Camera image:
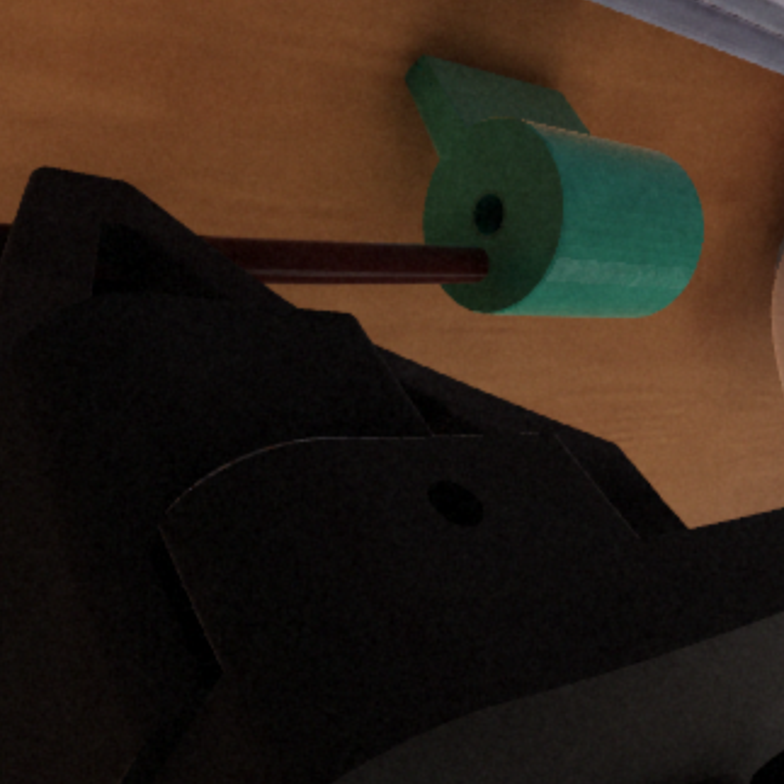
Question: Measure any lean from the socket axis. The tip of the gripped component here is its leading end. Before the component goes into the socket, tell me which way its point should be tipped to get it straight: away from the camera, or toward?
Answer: Toward
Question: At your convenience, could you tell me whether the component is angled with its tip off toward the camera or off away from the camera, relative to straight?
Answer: Away
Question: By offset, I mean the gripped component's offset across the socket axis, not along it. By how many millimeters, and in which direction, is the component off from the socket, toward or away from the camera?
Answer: 2.4 mm toward the camera
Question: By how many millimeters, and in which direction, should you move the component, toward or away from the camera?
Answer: 2.4 mm away from the camera
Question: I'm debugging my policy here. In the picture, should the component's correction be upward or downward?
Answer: Upward
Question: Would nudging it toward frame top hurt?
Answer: No
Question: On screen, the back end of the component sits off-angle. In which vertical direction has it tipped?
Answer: Down
